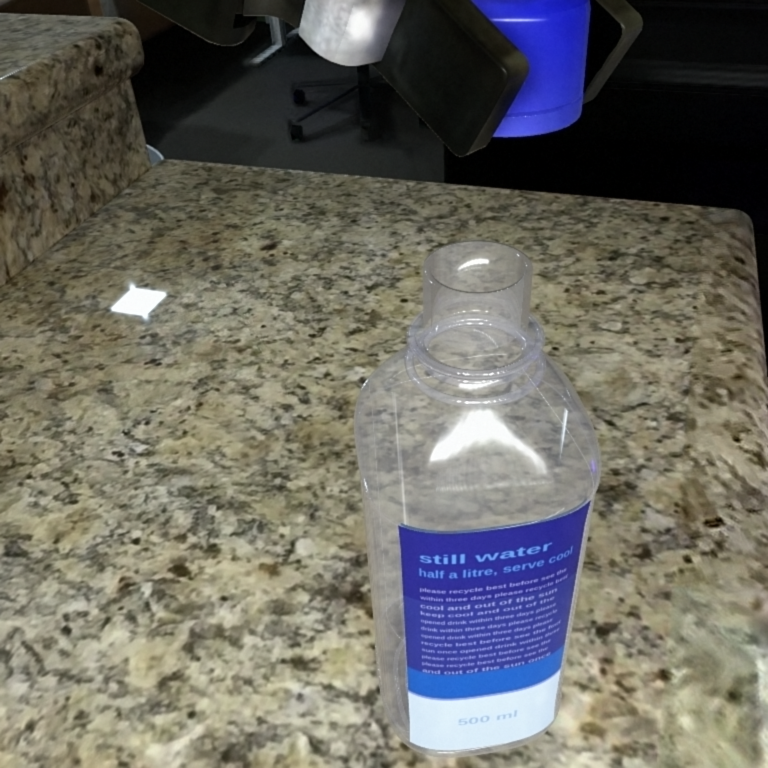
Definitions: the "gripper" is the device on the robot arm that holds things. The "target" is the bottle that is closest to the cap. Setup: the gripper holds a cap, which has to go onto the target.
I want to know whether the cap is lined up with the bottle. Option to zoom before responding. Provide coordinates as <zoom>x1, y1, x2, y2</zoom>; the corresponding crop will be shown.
<zoom>318, 0, 768, 450</zoom>
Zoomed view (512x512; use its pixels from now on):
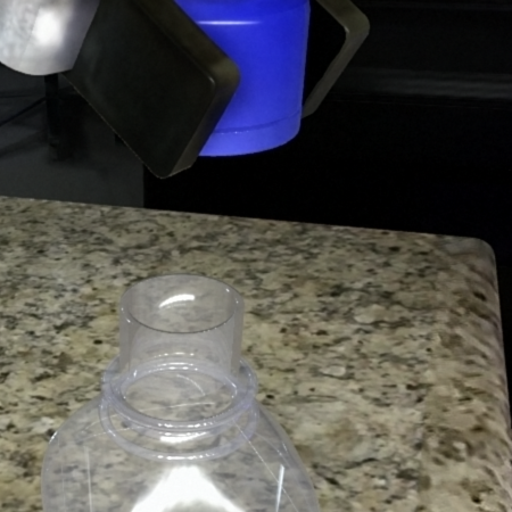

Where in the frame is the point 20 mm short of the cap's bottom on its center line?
(219, 8)

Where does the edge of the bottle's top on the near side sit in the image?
(179, 337)

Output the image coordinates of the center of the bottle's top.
(181, 303)

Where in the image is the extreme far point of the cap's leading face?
(213, 101)

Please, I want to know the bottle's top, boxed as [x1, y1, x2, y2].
[118, 273, 244, 337]

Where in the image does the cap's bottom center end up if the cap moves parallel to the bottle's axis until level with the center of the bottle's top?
(205, 288)

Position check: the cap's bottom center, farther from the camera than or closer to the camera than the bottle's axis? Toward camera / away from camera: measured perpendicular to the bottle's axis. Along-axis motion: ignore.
farther

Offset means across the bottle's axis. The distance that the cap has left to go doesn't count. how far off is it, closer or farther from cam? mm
farther, 6.3 mm

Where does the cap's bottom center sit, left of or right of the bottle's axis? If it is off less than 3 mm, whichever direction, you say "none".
right

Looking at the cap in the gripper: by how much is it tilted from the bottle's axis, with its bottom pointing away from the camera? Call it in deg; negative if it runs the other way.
-1.7

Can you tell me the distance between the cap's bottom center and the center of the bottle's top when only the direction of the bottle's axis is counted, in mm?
33.5 mm

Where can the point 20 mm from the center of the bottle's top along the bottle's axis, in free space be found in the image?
(184, 210)

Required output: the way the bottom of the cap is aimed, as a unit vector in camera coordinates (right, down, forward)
[0.04, 0.80, 0.60]

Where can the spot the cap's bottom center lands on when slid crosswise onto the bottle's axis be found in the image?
(186, 139)
